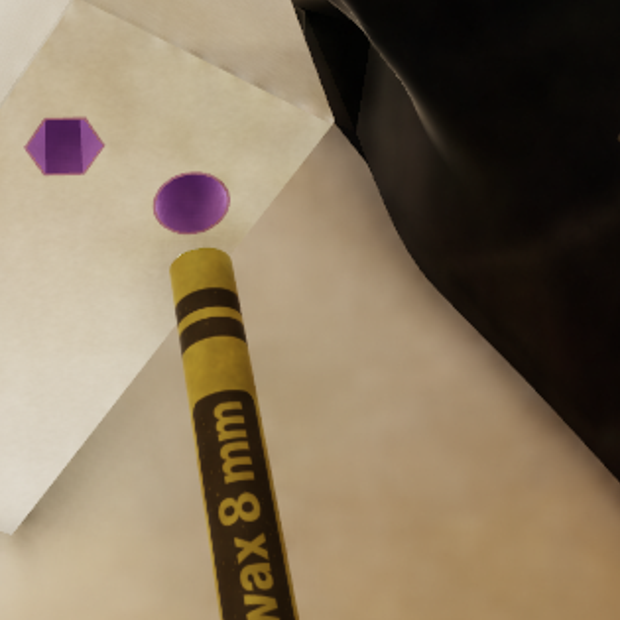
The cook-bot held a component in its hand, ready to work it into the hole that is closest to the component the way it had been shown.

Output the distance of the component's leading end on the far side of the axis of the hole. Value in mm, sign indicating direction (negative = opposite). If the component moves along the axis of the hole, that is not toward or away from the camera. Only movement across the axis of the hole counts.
0.0

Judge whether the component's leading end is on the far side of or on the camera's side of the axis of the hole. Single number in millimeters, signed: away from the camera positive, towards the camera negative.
0.0

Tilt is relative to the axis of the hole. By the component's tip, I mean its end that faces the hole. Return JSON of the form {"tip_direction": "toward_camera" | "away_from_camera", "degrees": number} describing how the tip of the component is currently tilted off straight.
{"tip_direction": "toward_camera", "degrees": 15.3}

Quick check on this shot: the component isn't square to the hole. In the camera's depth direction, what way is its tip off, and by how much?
Toward the camera, 15.3°
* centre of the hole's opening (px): [191, 203]
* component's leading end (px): [200, 264]
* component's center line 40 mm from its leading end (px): [254, 588]
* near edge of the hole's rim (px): [186, 175]
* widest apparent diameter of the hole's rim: 72 px
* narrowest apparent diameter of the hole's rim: 57 px
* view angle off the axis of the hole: 38.6°
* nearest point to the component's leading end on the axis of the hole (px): [202, 264]
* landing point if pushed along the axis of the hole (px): [189, 203]
